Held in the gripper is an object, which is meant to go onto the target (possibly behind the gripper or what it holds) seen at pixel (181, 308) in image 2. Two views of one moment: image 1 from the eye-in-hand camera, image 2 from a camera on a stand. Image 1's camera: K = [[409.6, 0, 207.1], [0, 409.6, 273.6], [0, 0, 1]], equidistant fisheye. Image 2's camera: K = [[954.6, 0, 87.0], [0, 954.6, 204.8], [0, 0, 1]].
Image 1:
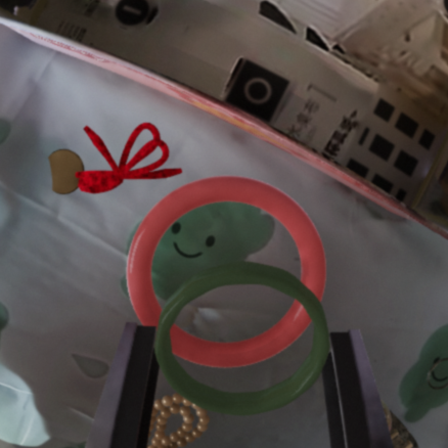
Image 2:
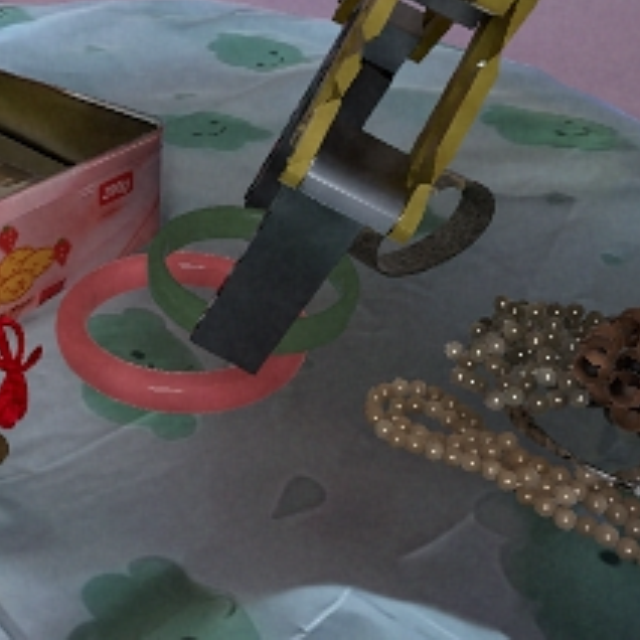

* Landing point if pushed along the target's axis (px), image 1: [240, 328]
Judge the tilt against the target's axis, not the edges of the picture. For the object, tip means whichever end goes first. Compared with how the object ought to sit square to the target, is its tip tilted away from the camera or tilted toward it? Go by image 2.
Away from the camera
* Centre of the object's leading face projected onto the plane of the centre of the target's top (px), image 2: [246, 309]
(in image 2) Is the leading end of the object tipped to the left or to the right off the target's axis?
Left
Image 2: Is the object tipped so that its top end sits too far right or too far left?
right
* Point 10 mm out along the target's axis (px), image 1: [228, 290]
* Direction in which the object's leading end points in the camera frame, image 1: [0.04, -0.42, 0.91]
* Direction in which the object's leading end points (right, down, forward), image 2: [-0.09, 0.85, 0.52]
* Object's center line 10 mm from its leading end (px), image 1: [242, 350]
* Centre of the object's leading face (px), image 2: [248, 290]
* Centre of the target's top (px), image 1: [227, 281]
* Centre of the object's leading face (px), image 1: [242, 336]
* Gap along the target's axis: 7.4 mm
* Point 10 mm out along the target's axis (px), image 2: [181, 283]
